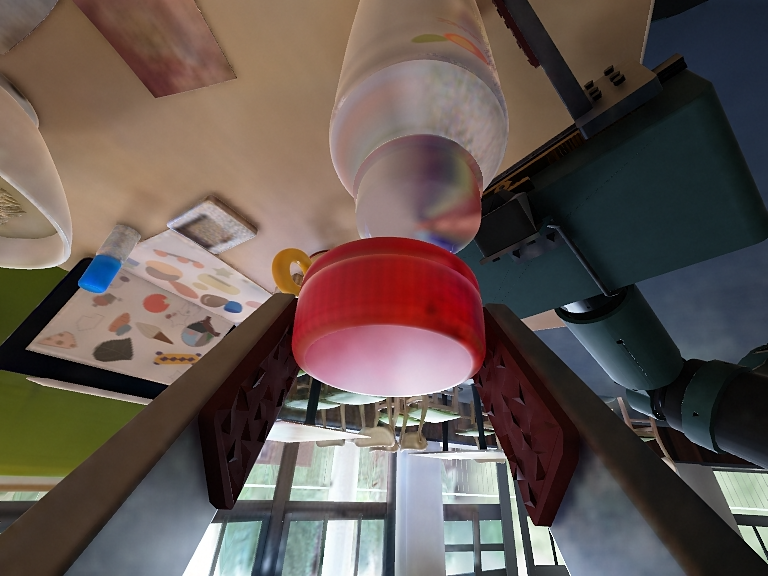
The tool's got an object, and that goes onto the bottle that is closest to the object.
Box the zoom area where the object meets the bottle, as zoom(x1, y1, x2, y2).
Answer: zoom(200, 90, 540, 430)
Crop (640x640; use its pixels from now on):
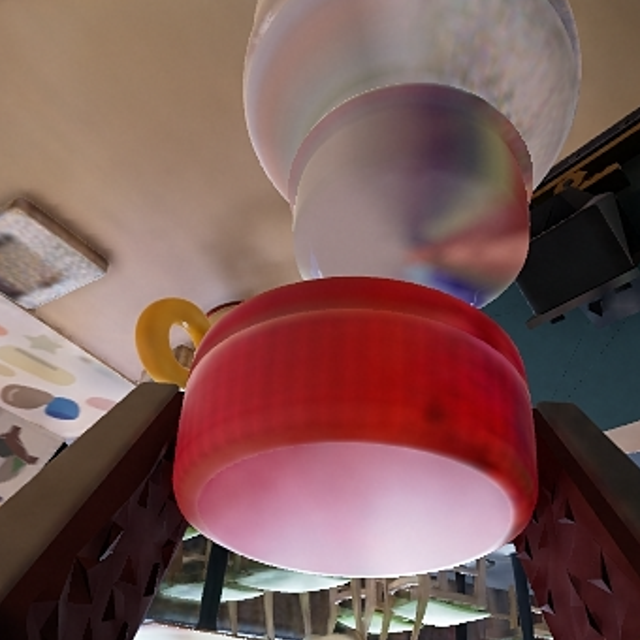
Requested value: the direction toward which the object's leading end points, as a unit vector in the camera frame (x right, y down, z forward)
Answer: [0.04, -0.79, 0.62]
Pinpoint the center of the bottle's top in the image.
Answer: [408, 257]
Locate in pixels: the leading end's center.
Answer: [357, 394]
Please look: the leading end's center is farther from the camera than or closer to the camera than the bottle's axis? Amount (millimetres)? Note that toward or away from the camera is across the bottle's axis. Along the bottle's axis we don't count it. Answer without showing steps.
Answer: 2.3 mm closer
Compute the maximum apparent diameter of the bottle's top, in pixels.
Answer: 237
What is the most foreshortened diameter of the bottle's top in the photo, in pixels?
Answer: 168
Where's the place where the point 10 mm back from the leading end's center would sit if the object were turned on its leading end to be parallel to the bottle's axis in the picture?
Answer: [353, 468]
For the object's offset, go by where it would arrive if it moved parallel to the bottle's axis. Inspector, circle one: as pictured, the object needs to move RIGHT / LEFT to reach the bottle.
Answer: Right
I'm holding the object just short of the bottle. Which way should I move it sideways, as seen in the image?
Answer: Right.
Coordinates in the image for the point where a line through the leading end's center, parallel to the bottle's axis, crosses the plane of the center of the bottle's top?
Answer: [363, 246]
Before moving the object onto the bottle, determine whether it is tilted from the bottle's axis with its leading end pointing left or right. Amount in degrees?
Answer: 0.8° left
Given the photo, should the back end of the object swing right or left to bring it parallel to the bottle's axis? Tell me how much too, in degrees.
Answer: 0.8° left
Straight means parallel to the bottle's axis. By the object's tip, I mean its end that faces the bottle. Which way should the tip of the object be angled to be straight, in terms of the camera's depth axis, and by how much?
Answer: Toward the camera, 6.0°
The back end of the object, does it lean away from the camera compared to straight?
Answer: No
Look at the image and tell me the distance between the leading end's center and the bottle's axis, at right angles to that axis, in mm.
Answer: 7.3
